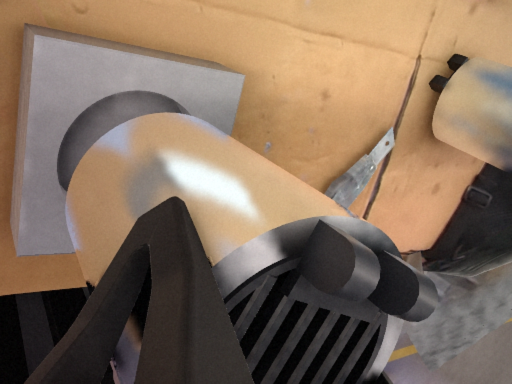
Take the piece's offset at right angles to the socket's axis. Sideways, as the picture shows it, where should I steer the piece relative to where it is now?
Further right
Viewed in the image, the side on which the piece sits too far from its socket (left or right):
Left
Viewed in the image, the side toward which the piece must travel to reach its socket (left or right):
Right
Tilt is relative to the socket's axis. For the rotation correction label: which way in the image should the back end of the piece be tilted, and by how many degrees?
Right, 2°
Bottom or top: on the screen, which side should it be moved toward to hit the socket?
bottom
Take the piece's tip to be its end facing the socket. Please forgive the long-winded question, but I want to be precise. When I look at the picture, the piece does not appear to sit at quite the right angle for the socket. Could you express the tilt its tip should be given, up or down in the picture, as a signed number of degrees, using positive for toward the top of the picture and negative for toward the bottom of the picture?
+4°
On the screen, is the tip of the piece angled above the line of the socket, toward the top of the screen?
No
